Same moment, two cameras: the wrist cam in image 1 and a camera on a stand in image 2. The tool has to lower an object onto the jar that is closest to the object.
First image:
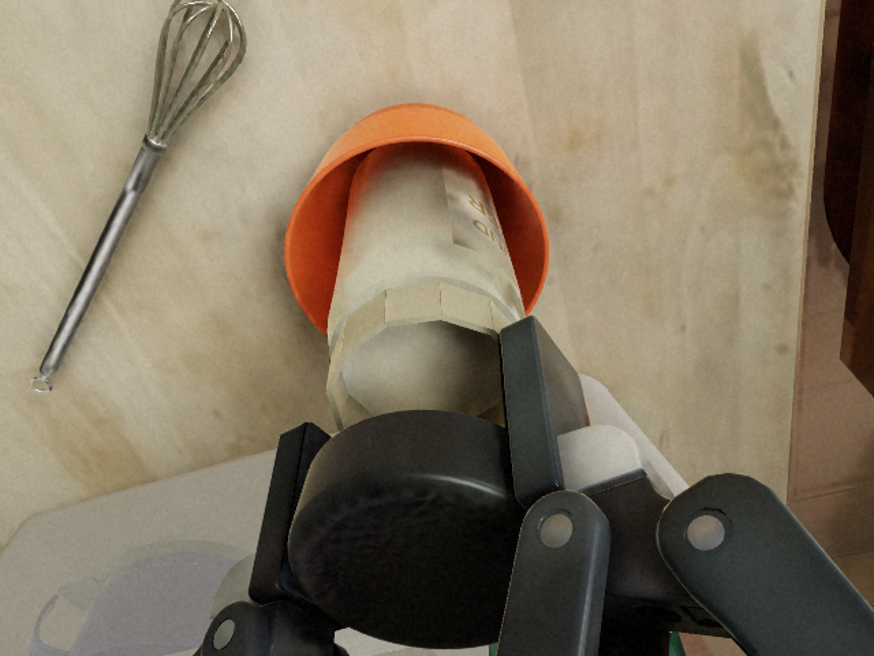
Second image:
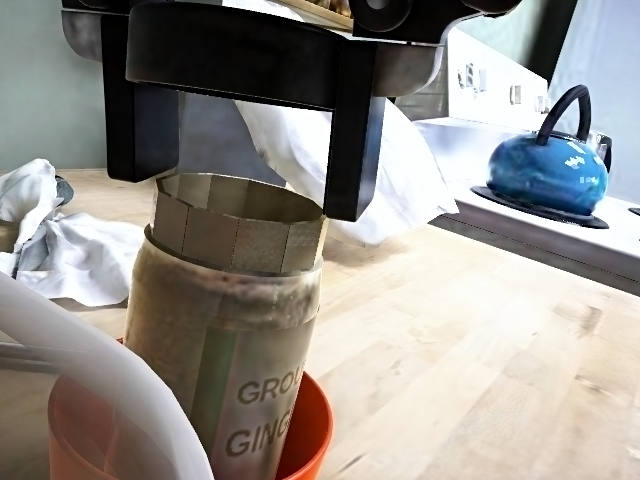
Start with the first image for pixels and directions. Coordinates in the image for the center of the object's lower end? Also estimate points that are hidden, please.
[434, 503]

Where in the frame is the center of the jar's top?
[429, 398]

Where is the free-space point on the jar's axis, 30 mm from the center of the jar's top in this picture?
[434, 514]

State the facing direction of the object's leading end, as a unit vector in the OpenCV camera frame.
[0.07, -0.59, 0.80]

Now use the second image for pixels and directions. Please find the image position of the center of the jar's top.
[244, 195]

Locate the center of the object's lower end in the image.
[239, 100]

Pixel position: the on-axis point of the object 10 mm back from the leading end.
[244, 53]

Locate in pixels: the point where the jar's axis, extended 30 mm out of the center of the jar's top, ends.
[267, 70]

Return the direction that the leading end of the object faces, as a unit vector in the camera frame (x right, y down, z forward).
[-0.13, 0.97, 0.22]

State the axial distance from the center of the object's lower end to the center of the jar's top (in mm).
22 mm

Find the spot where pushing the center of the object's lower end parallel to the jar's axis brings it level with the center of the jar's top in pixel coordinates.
[223, 195]

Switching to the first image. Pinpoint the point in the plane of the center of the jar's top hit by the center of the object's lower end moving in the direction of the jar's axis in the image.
[431, 420]

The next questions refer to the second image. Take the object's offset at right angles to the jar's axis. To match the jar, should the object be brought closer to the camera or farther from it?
Farther

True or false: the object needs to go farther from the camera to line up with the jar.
True

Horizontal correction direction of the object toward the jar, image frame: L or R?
R

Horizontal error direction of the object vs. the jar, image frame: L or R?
L

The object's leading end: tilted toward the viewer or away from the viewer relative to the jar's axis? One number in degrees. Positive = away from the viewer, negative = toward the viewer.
-5

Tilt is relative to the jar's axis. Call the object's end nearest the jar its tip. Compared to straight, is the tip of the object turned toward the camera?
Yes

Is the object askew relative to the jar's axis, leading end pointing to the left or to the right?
right

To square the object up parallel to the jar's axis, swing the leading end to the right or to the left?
left
